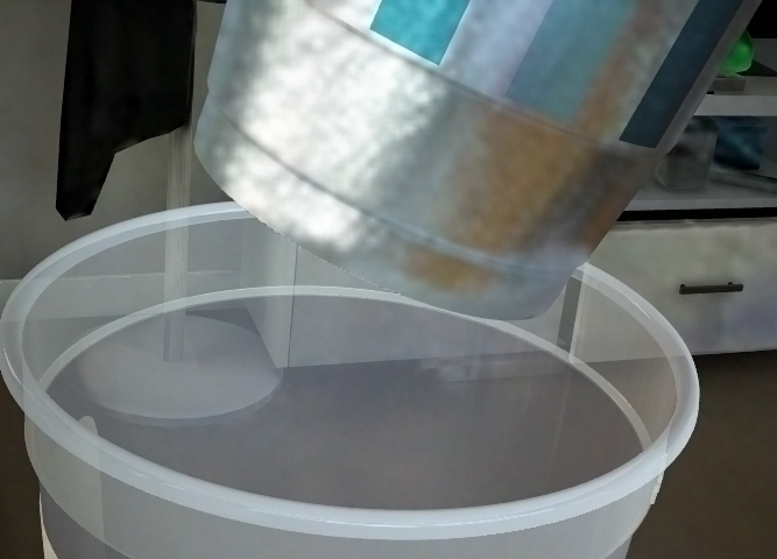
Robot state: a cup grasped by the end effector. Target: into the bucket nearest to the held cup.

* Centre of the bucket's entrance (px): [358, 322]
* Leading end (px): [375, 220]
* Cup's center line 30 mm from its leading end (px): [451, 54]
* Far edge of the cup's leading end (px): [376, 170]
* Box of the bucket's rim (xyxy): [19, 202, 682, 506]
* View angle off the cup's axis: 74 degrees
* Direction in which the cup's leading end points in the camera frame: [-0.41, 0.86, 0.29]
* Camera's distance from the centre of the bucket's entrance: 22.3 cm
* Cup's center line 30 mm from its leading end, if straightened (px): [394, 41]
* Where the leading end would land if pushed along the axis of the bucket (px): [365, 320]

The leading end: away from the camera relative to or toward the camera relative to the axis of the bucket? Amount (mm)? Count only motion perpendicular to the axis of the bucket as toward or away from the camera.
Away, 1 mm

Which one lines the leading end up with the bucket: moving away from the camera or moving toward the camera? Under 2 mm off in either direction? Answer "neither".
neither

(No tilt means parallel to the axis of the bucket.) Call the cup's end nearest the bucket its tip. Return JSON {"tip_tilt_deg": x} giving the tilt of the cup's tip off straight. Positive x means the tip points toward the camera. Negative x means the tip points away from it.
{"tip_tilt_deg": 5}

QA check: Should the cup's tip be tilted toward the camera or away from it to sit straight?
The tip should be tilted 5° away from the camera.

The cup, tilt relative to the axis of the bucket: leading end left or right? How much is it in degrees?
Left, 18 degrees

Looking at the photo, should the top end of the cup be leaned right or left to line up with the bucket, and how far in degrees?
Left, 18°

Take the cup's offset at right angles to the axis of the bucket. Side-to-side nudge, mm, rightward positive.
-1 mm

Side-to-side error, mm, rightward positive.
1 mm
